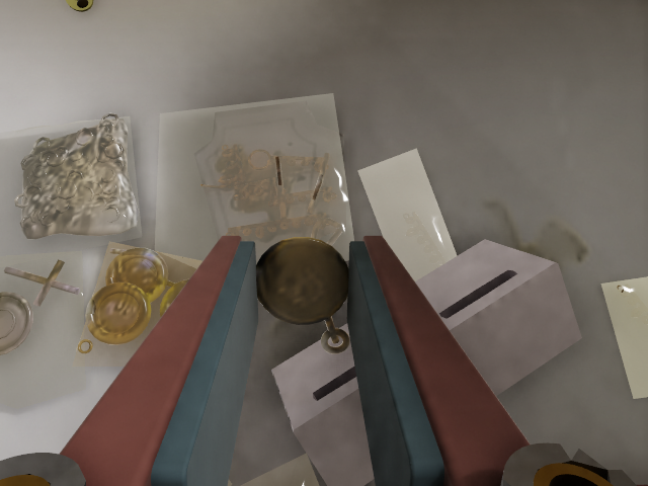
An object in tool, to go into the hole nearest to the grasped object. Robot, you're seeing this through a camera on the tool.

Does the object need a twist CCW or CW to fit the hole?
It needs a 17° twist CCW.
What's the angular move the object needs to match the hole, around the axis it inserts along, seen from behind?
17 degrees counterclockwise
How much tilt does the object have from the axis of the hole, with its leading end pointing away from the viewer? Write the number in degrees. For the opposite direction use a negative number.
4
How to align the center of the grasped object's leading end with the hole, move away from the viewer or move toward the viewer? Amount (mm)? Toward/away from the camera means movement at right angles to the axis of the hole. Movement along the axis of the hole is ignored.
2.9 mm away
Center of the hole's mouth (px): (353, 372)
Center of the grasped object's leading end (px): (341, 352)
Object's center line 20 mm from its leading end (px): (304, 285)
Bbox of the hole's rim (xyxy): [313, 345, 394, 400]
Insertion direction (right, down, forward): [0.43, 0.84, 0.32]
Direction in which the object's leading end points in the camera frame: [0.42, 0.82, 0.38]
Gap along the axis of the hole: 8.5 mm
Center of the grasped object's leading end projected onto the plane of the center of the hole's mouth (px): (356, 379)
